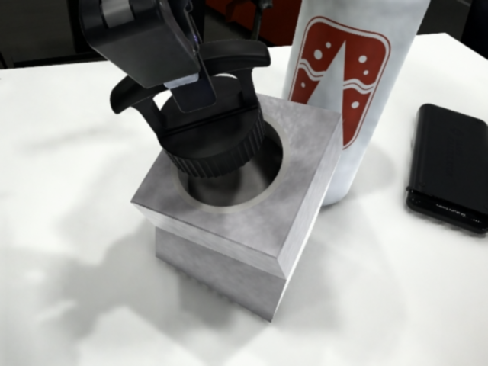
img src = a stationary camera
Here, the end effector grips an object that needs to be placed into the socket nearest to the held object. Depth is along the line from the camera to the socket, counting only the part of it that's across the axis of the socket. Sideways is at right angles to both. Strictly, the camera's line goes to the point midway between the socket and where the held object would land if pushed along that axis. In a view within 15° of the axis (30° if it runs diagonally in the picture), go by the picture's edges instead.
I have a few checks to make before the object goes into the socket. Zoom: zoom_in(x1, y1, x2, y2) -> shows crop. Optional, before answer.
zoom_in(90, 40, 340, 290)
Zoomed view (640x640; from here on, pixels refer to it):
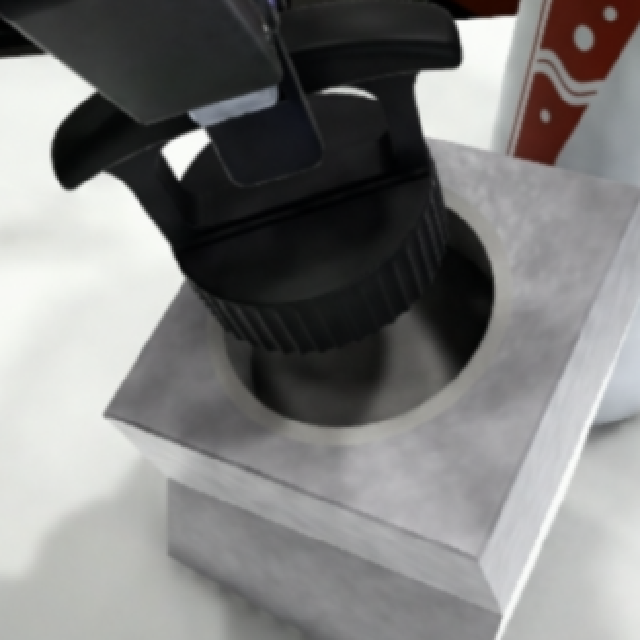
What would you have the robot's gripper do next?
Tilt the object's rear end 4° closer to the camera, pivoting on its leading end. Shift the object 0.2 cm right and 1.7 cm closer to the camera. Then guide it straight in.
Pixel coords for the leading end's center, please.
(322, 247)
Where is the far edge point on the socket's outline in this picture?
(309, 204)
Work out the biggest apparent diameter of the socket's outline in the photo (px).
278
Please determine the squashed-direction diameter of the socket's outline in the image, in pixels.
228
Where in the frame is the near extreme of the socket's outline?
(408, 411)
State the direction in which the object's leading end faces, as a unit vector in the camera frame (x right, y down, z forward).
[0.23, 0.52, 0.82]
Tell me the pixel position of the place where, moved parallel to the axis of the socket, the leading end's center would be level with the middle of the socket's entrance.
(326, 255)
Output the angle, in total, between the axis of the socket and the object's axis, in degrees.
4
